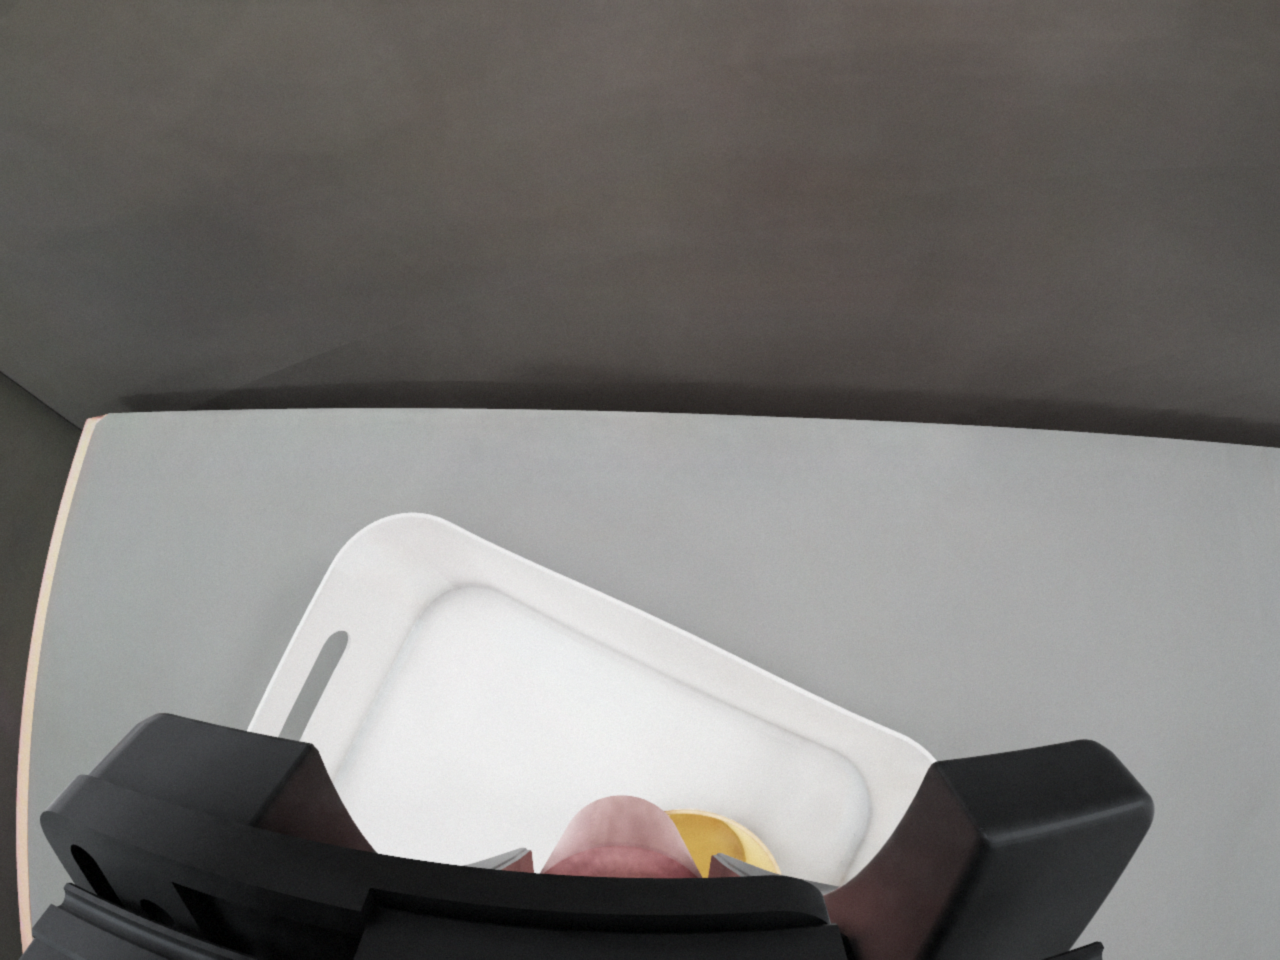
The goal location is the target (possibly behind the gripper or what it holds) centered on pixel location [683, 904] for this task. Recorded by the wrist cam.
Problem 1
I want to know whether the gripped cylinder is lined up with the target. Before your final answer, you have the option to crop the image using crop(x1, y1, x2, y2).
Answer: crop(290, 420, 830, 960)
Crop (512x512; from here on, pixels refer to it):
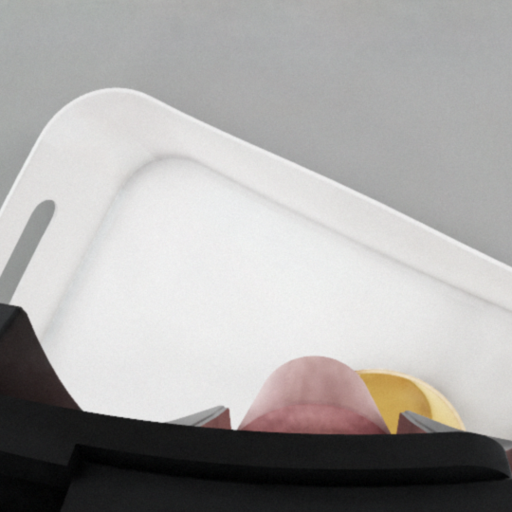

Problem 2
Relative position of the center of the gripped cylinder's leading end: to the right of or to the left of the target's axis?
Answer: left

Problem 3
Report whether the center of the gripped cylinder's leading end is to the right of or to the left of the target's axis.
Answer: left

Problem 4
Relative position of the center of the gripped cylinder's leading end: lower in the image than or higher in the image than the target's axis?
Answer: higher
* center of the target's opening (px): (372, 459)
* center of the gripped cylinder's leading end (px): (314, 409)
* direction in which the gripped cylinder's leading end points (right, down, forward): [-0.02, 0.37, 0.93]
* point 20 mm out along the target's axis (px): (370, 474)
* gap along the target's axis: 7 mm
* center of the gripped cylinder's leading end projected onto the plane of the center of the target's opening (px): (316, 406)
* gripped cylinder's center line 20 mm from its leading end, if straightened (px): (307, 420)
